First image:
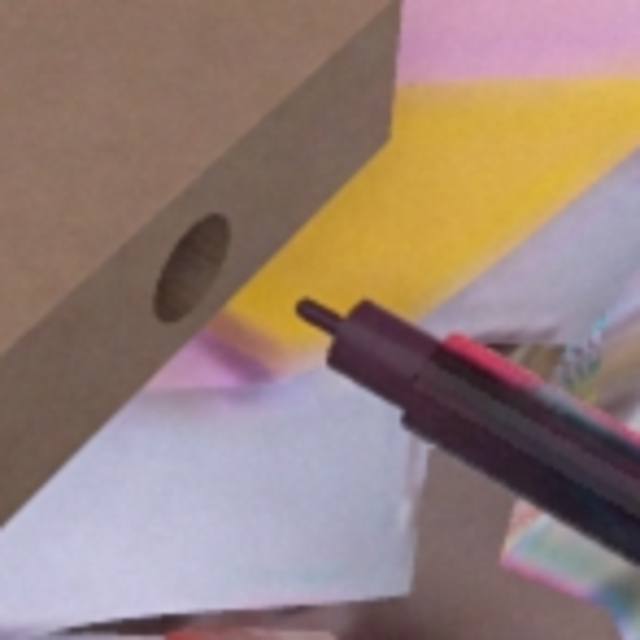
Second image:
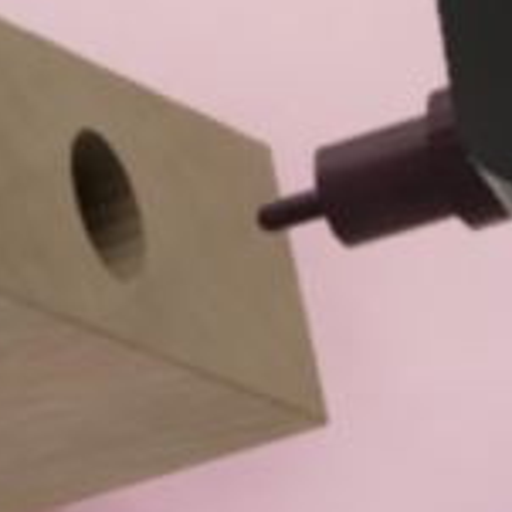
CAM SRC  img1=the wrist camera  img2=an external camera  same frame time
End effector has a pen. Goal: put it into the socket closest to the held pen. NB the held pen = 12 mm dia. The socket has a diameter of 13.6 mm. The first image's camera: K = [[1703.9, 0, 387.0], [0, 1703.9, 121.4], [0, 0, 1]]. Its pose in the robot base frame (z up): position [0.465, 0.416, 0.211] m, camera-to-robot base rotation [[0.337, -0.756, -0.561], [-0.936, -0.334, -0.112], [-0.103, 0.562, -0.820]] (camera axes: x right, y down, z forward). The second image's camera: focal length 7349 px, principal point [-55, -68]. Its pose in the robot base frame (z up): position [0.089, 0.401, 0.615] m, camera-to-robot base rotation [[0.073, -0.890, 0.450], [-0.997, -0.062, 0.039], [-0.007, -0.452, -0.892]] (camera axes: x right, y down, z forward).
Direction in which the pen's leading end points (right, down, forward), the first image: [-0.83, -0.43, 0.36]
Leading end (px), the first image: [297, 303]
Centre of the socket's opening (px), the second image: [108, 207]
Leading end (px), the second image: [257, 221]
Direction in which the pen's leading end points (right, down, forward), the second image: [-0.88, 0.29, 0.36]
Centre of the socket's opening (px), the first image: [192, 268]
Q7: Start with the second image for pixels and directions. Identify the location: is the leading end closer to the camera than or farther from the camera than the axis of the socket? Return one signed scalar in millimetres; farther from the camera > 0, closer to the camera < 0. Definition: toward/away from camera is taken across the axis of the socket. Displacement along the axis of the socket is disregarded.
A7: 4.1
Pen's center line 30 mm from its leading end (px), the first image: [528, 436]
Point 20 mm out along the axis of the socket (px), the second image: [329, 137]
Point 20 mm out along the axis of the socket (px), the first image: [341, 353]
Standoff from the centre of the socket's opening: 10.5 mm
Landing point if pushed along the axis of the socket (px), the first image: [221, 261]
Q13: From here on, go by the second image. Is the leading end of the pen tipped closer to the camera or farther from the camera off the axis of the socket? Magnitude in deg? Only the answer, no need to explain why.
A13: 0 degrees
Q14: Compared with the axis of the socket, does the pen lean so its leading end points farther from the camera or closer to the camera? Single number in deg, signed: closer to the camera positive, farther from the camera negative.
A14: 0
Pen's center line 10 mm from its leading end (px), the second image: [368, 187]
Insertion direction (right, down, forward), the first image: [-0.83, -0.42, 0.37]
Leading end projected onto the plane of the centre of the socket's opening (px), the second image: [142, 258]
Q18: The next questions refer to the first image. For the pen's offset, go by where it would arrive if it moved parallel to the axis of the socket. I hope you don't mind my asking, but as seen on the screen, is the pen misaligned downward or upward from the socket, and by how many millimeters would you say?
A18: Upward, 2.3 mm
